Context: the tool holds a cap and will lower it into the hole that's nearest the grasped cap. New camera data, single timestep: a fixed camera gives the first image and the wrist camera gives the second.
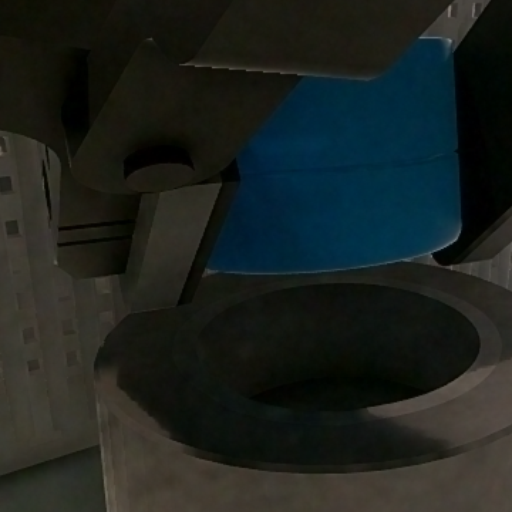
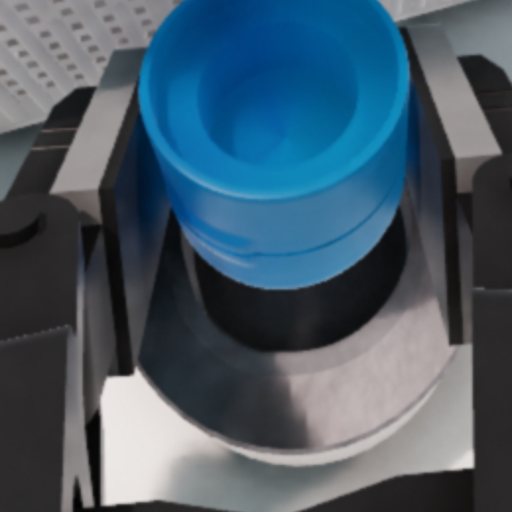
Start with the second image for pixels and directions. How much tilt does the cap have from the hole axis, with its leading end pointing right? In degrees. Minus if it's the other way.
2
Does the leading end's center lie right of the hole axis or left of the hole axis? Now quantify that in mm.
0.4 mm left
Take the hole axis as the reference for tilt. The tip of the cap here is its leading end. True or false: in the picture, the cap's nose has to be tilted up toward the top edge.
True
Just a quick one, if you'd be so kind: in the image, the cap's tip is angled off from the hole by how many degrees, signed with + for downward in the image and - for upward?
+12°
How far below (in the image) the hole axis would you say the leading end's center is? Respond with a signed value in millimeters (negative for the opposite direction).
-3.5
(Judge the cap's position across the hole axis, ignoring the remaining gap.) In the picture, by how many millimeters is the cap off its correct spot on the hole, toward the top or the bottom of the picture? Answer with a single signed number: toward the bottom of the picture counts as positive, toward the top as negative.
-3.5 mm
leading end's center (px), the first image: [330, 249]
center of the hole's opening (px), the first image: [341, 338]
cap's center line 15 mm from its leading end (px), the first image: [318, 126]
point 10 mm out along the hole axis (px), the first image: [341, 262]
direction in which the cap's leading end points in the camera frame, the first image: [0.06, 0.98, 0.17]
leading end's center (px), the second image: [289, 169]
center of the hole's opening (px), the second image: [295, 216]
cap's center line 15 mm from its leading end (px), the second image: [281, 109]
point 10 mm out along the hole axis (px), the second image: [292, 197]
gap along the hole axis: 10.5 mm
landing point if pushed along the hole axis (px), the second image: [293, 191]
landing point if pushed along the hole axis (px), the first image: [330, 327]
